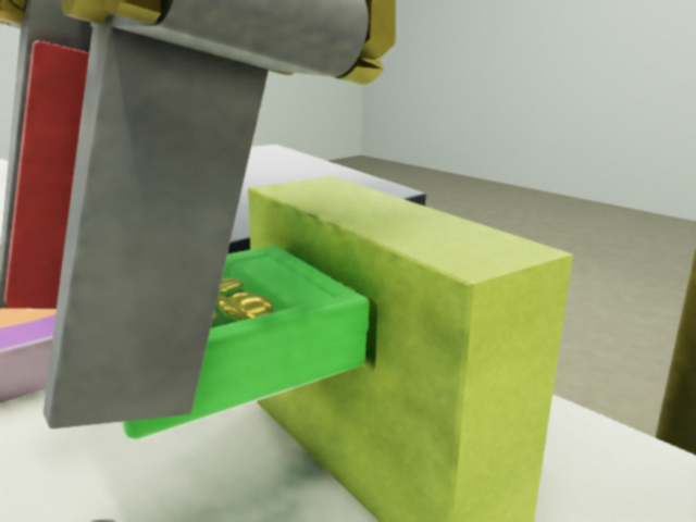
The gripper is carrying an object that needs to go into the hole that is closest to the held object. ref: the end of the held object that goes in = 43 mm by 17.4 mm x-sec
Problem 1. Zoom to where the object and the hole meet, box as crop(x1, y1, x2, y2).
crop(210, 150, 470, 410)
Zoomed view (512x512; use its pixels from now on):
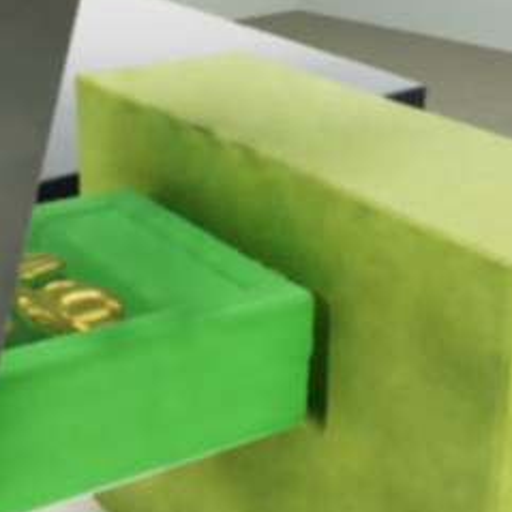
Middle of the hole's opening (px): (221, 308)
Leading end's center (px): (216, 293)
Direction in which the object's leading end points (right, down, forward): [0.82, -0.18, 0.54]
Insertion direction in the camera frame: [0.81, -0.19, 0.55]
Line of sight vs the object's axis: 61°

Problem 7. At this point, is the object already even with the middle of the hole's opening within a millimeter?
Yes
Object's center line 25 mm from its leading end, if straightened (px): (33, 342)
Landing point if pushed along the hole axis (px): (222, 292)

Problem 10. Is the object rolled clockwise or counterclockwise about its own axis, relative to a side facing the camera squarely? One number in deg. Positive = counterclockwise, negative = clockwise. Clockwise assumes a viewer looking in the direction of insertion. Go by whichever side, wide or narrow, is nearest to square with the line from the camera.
-28

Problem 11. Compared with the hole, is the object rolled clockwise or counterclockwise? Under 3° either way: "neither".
neither

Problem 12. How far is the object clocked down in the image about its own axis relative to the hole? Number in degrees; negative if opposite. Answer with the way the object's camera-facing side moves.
1

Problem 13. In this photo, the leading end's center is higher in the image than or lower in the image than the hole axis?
Higher

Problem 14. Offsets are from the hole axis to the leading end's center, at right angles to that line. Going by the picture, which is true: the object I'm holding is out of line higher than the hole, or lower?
higher

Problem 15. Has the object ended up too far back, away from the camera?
No
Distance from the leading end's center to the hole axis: 2.3 mm
